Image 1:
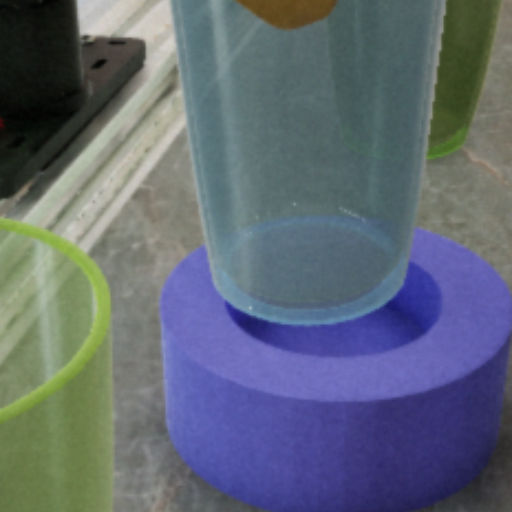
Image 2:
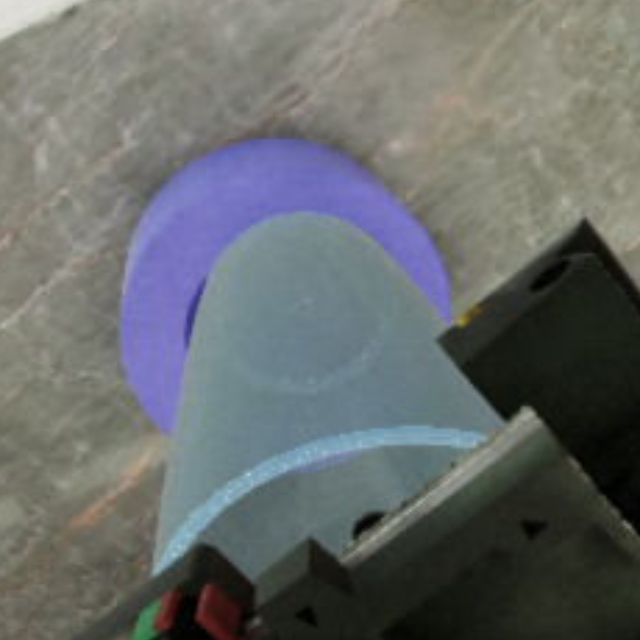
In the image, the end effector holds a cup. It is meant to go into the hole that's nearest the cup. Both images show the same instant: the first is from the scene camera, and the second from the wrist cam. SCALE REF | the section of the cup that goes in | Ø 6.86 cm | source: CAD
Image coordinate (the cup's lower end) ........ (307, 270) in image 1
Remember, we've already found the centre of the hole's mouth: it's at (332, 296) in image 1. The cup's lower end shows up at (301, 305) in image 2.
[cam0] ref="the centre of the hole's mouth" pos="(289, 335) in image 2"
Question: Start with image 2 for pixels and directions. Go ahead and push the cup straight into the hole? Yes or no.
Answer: No. Tilt the cup's back end 3 degrees right, pivoting on its leading end. Shift the cup 7.0 mm left and 10.7 mm away from the camera. Then push it straight in.
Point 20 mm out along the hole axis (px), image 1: (333, 243)
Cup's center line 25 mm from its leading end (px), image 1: (307, 206)
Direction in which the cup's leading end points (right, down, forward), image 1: [0.12, 0.80, 0.58]
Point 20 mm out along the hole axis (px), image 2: (299, 362)
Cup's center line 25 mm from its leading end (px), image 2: (309, 339)
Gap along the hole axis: 3.7 mm
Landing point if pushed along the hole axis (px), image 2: (299, 300)
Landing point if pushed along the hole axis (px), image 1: (307, 280)
